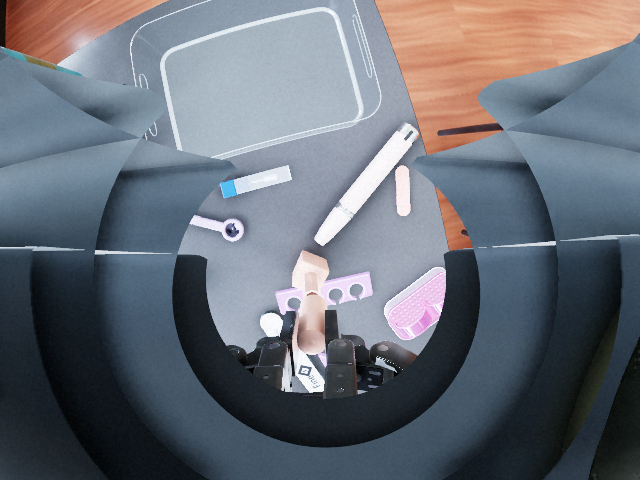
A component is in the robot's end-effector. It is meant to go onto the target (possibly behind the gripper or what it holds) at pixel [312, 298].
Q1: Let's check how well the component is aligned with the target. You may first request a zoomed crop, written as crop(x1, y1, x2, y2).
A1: crop(240, 270, 340, 370)
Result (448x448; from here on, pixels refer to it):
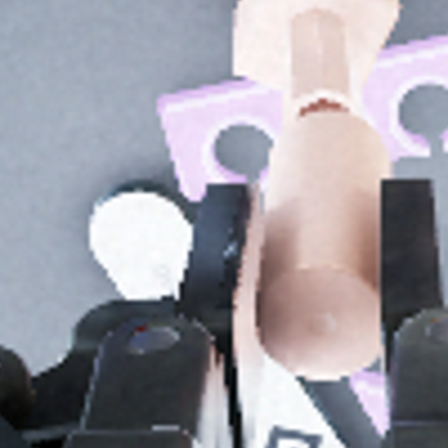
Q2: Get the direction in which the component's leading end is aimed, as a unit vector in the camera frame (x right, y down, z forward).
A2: [0.01, -0.22, 0.97]
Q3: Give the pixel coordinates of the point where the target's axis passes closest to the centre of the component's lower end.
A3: (329, 191)
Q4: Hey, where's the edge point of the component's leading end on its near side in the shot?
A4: (325, 110)
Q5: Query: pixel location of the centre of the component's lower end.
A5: (330, 165)
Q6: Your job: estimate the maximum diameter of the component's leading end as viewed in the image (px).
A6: 120
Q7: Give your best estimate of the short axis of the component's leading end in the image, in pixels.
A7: 108
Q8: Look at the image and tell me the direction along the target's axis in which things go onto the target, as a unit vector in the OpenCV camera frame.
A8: [-0.06, -0.22, 0.97]
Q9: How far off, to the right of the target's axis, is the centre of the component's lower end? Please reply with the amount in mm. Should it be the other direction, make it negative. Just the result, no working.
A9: 0.4
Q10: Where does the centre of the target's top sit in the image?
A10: (323, 127)
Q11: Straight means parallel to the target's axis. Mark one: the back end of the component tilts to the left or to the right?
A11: left
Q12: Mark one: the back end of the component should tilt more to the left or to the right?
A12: right
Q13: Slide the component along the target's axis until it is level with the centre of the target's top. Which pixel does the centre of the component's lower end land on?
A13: (324, 103)
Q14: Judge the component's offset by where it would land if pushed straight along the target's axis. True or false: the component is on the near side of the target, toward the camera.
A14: True
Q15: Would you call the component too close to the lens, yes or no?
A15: Yes
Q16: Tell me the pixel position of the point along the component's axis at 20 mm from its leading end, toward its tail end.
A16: (326, 225)
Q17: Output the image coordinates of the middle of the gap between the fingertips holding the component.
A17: (325, 248)
